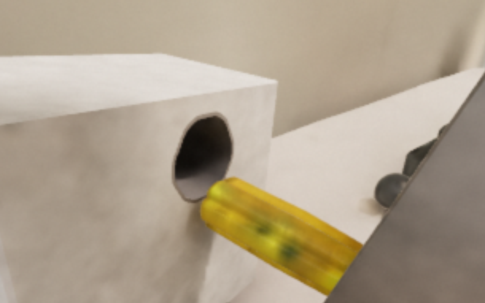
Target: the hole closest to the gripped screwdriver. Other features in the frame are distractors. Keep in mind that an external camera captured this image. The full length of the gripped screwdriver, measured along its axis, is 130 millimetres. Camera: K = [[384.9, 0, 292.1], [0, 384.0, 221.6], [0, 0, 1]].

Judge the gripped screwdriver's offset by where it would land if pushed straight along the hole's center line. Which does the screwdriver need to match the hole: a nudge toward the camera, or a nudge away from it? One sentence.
It needs a nudge toward the camera.

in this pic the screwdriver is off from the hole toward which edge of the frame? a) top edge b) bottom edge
b

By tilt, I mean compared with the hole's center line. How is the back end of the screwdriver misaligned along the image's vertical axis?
Tilted down

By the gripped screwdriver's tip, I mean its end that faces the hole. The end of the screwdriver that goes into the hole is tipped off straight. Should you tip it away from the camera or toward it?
toward

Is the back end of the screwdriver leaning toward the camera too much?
Yes
